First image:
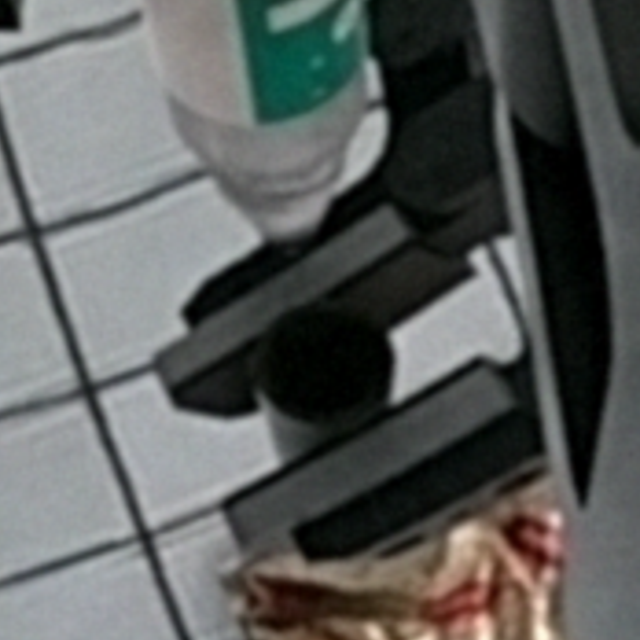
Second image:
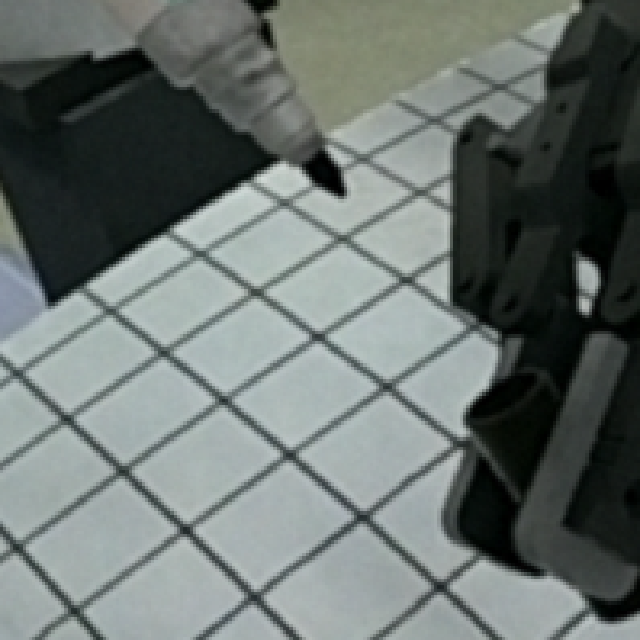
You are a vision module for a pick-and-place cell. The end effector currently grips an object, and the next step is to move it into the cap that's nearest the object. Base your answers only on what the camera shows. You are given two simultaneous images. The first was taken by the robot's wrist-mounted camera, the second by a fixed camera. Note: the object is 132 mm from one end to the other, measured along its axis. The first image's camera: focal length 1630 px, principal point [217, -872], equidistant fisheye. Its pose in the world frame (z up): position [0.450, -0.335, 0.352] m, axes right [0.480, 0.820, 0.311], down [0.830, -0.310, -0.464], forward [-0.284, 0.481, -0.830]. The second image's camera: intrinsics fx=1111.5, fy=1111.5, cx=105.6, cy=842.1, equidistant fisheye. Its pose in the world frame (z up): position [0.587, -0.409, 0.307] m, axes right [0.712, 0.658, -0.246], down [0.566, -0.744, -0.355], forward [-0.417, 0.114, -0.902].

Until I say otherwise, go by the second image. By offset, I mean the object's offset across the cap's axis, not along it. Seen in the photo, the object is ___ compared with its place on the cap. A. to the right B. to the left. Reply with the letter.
B
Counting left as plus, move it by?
-1.8 mm
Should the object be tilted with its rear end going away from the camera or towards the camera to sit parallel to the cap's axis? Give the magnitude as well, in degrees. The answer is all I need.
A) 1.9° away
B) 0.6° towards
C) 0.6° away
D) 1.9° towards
D
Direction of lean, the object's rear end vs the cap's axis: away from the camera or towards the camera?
Away
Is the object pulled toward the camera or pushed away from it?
pulled
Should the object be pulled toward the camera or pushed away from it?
pushed
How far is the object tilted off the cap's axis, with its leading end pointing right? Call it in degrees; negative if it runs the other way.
1.4
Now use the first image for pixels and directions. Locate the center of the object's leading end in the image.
[290, 246]
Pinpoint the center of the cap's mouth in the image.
[323, 360]
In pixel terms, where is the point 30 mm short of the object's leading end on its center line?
[265, 85]
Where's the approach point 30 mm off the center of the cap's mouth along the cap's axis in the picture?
[316, 261]
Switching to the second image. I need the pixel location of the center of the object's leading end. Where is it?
[345, 197]
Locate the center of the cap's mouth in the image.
[502, 395]
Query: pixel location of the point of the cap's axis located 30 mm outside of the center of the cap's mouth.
[393, 241]
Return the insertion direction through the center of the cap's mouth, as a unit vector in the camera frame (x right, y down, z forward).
[0.65, 0.64, 0.42]
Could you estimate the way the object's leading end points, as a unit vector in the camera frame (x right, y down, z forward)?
[0.66, 0.65, 0.38]
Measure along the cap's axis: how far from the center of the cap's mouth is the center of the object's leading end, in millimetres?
39.9 mm
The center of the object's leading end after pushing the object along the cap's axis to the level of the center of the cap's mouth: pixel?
[496, 406]
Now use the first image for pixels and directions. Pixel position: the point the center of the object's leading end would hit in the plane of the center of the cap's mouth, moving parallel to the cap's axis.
[305, 381]
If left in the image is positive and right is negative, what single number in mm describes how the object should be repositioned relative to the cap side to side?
-2.2 mm
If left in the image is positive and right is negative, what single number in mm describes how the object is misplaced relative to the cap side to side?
+2.2 mm
